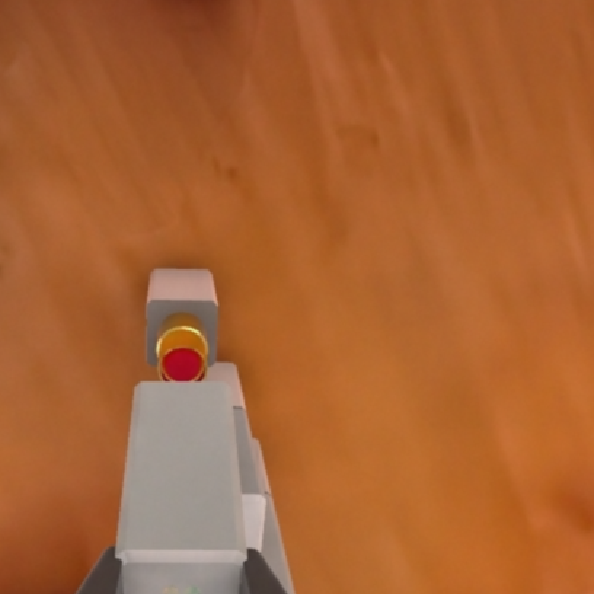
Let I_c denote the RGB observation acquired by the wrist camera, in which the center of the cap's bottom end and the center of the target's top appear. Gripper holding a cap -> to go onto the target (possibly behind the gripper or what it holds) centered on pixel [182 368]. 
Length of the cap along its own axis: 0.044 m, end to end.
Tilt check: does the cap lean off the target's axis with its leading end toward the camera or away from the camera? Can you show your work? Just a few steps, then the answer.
Leading end at (182, 417)
30 mm back along its center line: (181, 528)
If it were straight, that would be at (184, 502)
The difference has a component of 28.0 px away from the camera
At about 4.47 px/mm, that's 28.0 / 4.47 = 6.3 mm
Its rear end leans asin(6.3 / 30) = 12° that way, so its leading end points toward the camera
Answer: Toward

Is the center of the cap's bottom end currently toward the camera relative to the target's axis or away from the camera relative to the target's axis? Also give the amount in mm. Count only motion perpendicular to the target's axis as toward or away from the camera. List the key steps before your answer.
Leading end at (182, 417), target at (182, 368)
Gap along the axis ≈ 21.9 mm
Pushed straight on, it lands at (182, 375)
Its miss has a component of 6.5 px away from the camera
Scale that way ≈ 3.43 px/mm
Offset = 6.5 / 3.43 = 1.9 mm
Answer: Away, 1.9 mm

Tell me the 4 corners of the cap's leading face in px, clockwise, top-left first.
(134, 381), (231, 381), (227, 451), (138, 451)

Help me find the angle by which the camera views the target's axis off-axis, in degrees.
26°

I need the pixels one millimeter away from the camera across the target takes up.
3.4

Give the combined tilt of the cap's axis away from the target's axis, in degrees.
12°
